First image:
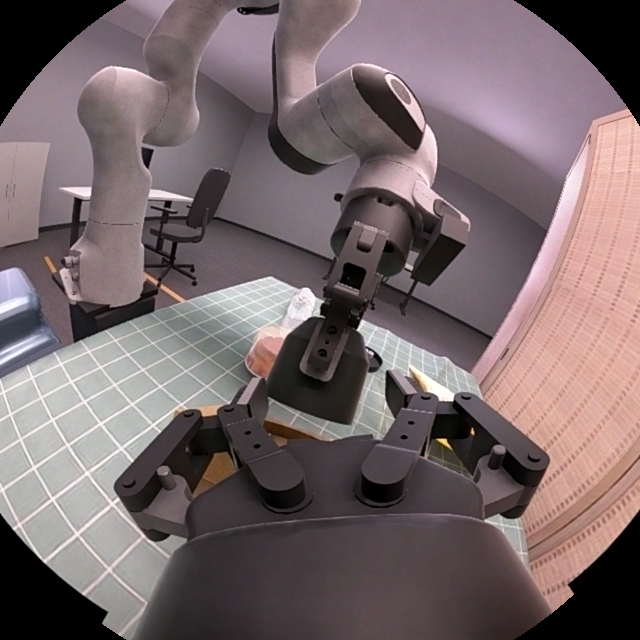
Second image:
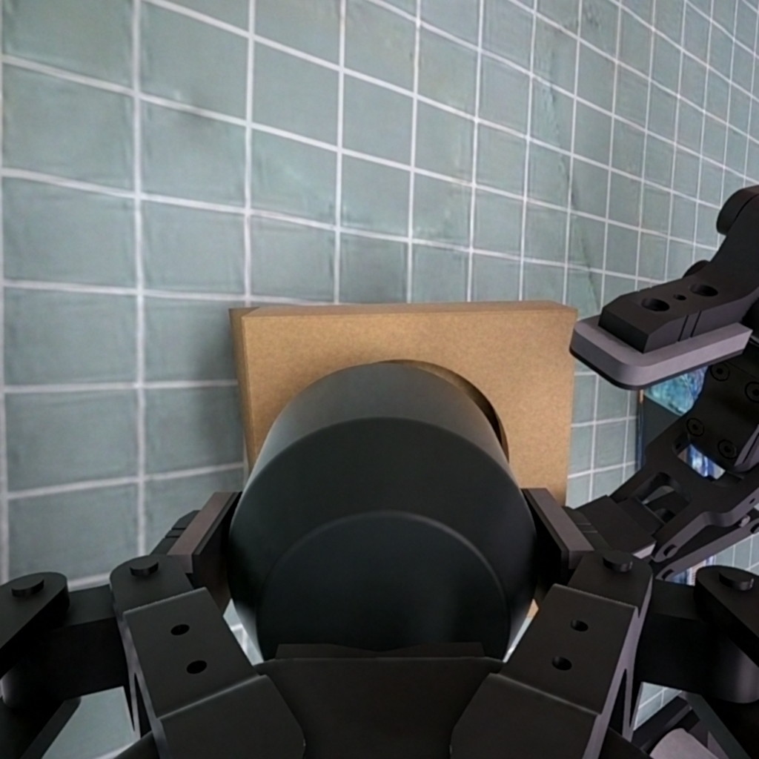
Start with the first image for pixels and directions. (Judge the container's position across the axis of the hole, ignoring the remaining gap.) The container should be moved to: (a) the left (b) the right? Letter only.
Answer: a
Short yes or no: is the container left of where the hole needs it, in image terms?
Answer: No
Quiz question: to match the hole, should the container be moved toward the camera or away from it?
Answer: Toward it
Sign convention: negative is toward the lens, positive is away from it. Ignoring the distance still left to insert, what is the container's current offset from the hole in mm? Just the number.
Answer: 6.7
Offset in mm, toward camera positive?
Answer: -6.7 mm
